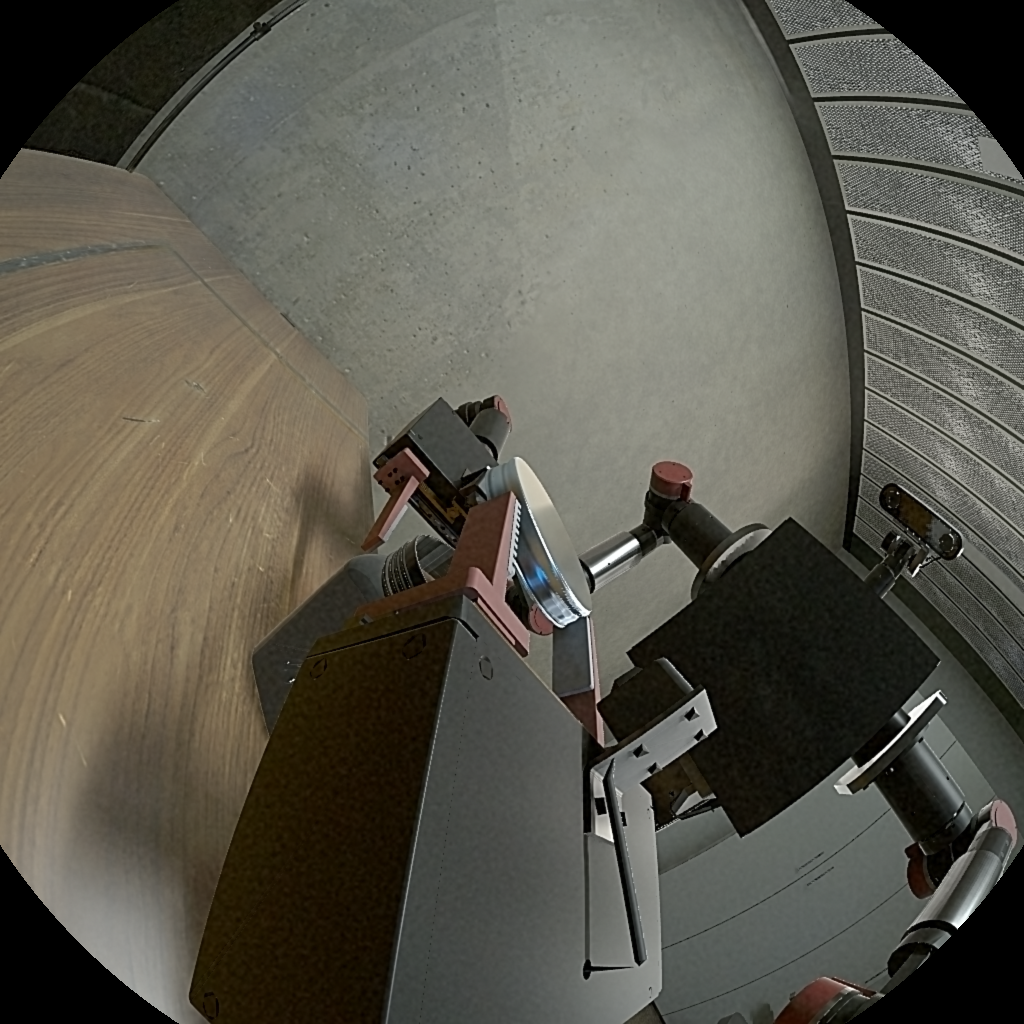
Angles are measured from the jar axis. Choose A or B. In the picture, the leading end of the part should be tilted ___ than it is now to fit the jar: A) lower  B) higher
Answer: A

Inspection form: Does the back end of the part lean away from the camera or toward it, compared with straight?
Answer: The back end leans 5° toward the camera.
